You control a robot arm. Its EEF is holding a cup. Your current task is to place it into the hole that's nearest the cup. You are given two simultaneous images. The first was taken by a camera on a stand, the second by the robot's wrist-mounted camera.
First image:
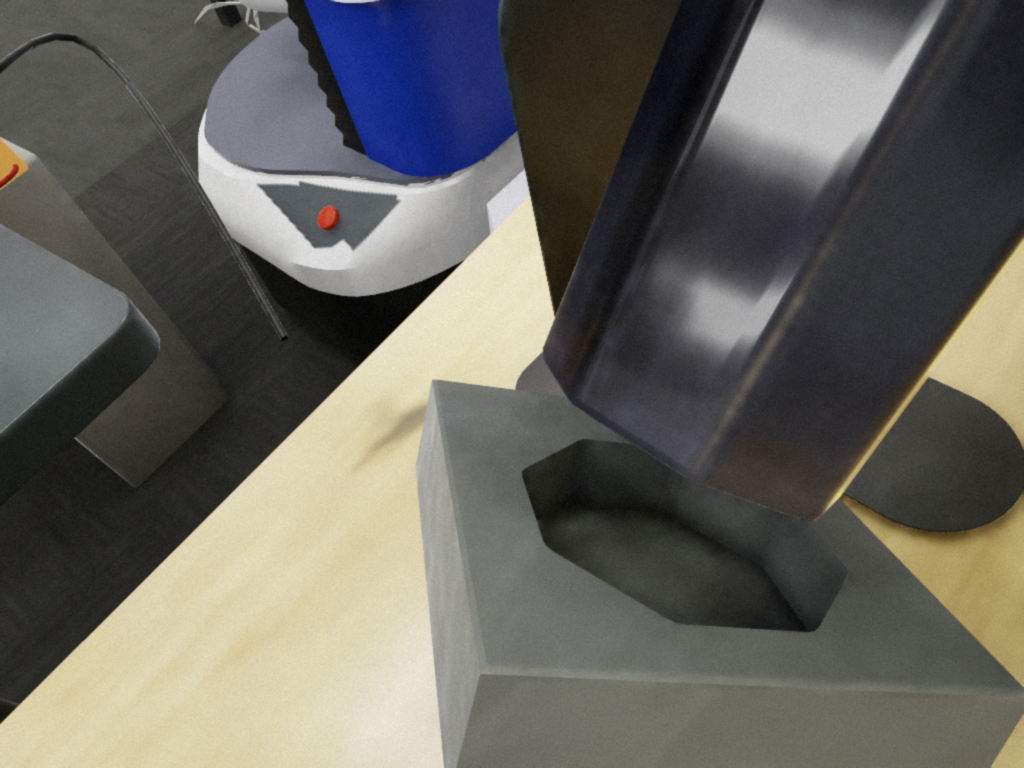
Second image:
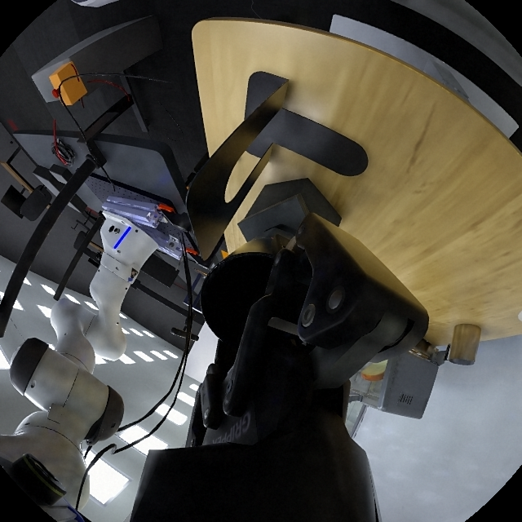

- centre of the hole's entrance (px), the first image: (680, 520)
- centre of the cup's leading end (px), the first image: (684, 429)
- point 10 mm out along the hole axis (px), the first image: (697, 471)
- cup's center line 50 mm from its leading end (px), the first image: (836, 153)
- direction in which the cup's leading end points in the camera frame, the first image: [-0.41, 0.87, 0.27]
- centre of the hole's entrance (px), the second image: (283, 247)
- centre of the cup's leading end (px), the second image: (275, 251)
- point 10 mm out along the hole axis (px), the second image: (281, 250)
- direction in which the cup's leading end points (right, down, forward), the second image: [0.15, -0.33, 0.93]
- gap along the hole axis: 16 mm
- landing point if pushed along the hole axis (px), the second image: (279, 245)
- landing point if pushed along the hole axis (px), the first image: (657, 508)
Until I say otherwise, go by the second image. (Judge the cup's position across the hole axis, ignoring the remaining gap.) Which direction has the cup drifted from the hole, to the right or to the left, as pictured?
It has drifted to the left.
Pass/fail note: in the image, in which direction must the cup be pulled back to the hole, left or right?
Right
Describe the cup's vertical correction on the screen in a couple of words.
Move it down
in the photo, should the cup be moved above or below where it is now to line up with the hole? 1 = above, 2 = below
2
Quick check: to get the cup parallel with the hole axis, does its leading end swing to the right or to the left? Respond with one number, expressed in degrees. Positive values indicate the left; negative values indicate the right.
-10
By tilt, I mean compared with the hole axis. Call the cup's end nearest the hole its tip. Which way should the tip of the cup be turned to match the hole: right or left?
Right
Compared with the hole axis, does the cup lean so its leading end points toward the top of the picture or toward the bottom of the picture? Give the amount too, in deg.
down, 9°
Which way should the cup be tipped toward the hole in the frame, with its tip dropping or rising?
rising
